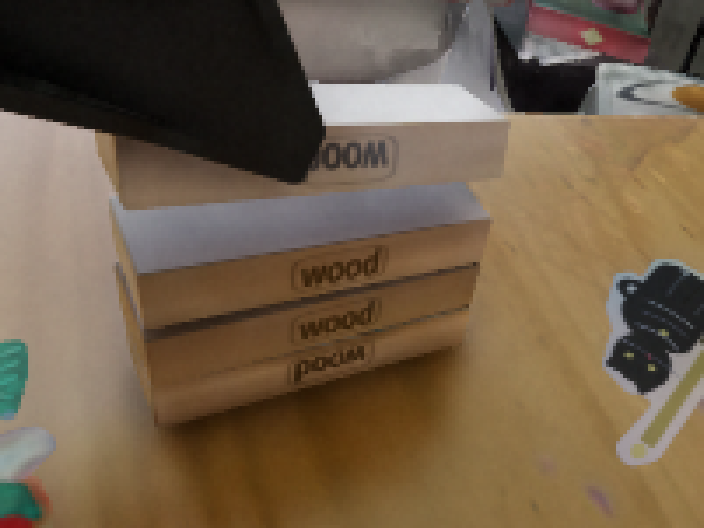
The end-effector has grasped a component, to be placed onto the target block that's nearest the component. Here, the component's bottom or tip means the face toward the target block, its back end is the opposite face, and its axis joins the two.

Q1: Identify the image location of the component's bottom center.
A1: (322, 168)
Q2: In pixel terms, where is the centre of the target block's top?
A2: (321, 208)
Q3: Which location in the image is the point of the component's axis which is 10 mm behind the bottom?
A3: (323, 123)
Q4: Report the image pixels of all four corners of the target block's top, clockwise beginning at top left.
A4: (102, 194), (449, 160), (496, 219), (134, 278)
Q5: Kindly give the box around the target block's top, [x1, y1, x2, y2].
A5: [102, 160, 496, 278]
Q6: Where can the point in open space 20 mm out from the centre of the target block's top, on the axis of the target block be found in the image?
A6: (327, 130)
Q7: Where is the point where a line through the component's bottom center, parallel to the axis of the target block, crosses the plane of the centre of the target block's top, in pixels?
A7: (319, 207)
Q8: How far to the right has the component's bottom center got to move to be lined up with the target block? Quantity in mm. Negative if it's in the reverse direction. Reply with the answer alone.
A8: 0.4
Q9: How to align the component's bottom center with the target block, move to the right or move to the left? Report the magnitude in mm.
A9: Right, 0.4 mm
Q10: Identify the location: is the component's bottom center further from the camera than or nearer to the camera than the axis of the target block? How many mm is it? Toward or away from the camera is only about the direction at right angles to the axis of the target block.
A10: Further, 0.3 mm
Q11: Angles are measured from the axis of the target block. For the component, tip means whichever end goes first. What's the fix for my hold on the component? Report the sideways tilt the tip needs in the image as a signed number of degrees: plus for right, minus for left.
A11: -2°
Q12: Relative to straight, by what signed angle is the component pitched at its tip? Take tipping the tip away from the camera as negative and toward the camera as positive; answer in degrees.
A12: +11°
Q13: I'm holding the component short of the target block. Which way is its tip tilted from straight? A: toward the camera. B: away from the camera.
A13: A
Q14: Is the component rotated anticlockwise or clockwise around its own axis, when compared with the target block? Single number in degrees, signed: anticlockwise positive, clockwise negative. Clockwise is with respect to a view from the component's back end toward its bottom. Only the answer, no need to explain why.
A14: 0
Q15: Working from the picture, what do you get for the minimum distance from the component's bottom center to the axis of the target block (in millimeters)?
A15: 0.5 mm
